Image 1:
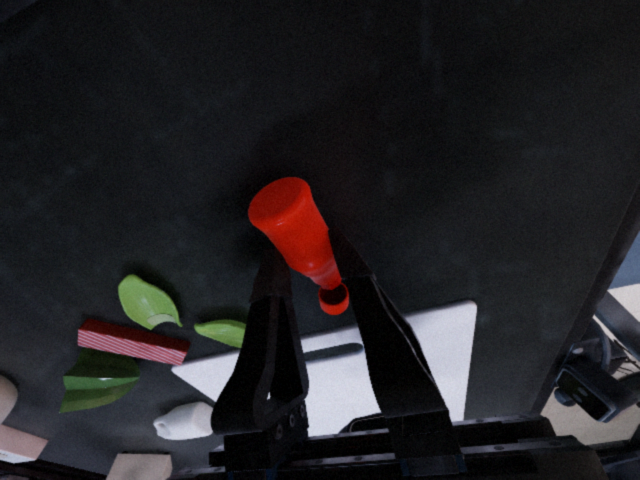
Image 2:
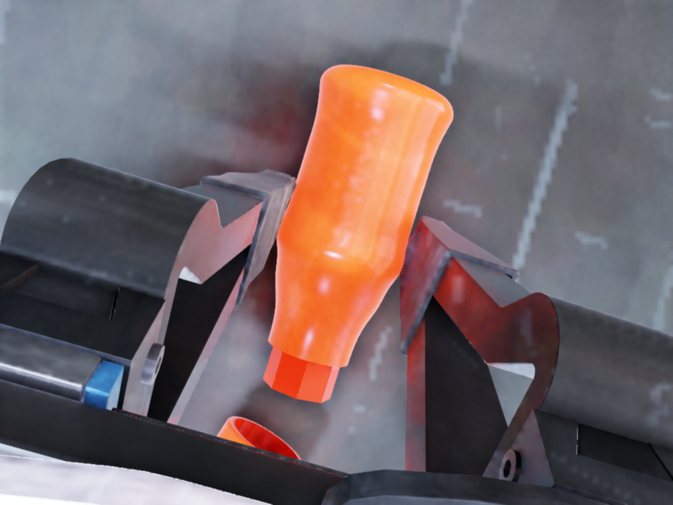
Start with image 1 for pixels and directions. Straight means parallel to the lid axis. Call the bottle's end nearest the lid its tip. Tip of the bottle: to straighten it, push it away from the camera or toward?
Toward
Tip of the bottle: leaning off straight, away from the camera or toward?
Away
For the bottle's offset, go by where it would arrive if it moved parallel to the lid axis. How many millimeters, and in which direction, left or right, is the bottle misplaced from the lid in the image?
0.6 mm, left
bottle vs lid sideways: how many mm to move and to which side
0.6 mm, right
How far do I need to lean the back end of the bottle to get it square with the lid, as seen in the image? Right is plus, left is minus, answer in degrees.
16.2°
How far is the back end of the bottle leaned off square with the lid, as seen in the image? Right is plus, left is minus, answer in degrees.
-16.2°
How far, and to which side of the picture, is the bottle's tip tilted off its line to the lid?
16.2° to the right
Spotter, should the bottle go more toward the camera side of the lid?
Yes
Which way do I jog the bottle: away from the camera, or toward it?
toward
